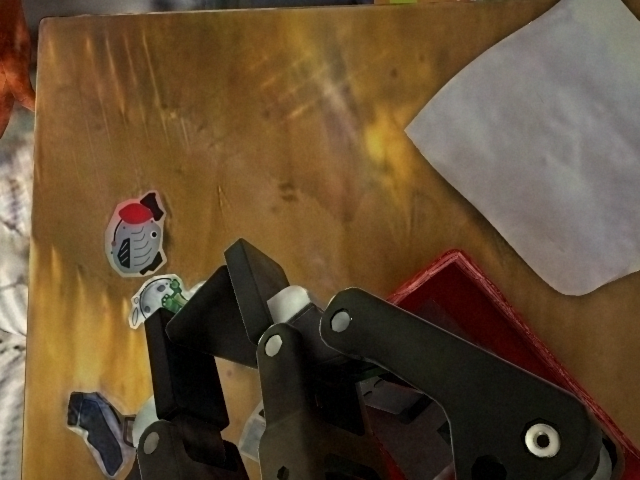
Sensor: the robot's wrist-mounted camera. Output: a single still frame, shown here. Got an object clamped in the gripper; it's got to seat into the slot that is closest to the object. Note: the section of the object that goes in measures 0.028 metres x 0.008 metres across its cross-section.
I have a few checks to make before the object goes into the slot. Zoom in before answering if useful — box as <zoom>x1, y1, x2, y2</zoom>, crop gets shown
<zoom>360, 320, 500, 460</zoom>
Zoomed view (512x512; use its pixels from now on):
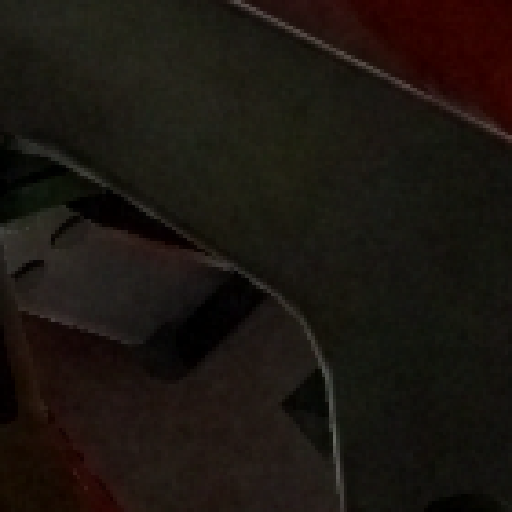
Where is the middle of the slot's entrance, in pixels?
x=217, y=278
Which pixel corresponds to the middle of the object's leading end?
x=191, y=265
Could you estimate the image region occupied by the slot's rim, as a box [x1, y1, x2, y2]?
[117, 175, 321, 382]
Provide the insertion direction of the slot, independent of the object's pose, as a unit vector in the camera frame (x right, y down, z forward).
[0.48, 0.36, 0.80]
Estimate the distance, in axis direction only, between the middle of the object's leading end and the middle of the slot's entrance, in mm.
4.2 mm
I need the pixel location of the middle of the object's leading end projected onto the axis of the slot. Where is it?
x=208, y=274
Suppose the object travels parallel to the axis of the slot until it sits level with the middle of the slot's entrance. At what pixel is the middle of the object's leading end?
x=201, y=269
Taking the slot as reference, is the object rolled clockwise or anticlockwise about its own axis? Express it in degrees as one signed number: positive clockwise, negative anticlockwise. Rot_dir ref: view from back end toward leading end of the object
-1
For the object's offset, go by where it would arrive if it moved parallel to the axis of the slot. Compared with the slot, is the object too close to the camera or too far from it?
Too far
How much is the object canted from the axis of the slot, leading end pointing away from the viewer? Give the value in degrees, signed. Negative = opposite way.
-3
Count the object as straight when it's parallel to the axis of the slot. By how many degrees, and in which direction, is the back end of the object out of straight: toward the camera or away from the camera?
3°, away from the camera
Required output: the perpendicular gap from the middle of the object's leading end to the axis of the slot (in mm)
2.8 mm
